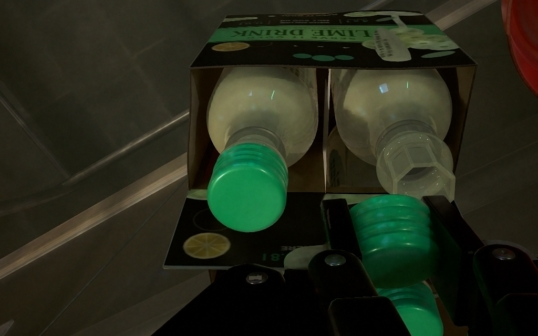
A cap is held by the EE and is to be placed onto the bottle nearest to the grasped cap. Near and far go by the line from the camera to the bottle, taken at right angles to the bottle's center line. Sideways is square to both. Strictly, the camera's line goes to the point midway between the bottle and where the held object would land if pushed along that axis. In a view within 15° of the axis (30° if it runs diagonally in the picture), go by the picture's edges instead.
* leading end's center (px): [386, 217]
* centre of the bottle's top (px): [423, 190]
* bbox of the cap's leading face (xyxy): [343, 192, 430, 240]
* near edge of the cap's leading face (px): [375, 194]
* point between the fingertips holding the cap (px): [382, 225]
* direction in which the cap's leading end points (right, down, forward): [0.00, -0.78, 0.62]
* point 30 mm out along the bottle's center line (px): [445, 244]
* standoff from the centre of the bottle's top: 11.4 mm
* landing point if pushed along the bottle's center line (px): [381, 198]

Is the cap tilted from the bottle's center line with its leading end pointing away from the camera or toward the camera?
toward
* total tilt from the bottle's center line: 25°
